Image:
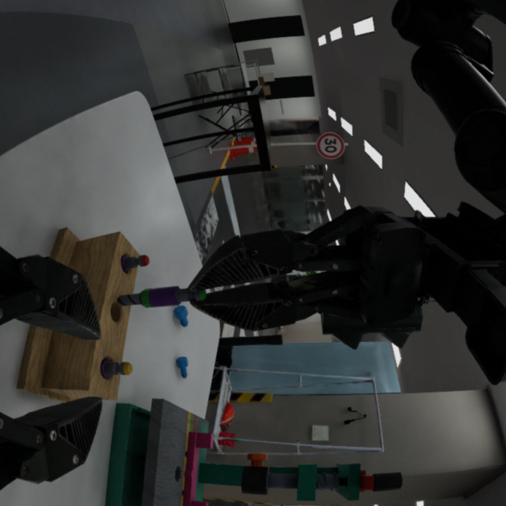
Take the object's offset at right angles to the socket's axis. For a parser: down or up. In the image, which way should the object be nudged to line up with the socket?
down

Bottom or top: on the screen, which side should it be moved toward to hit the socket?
bottom

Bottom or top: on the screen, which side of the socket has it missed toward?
top
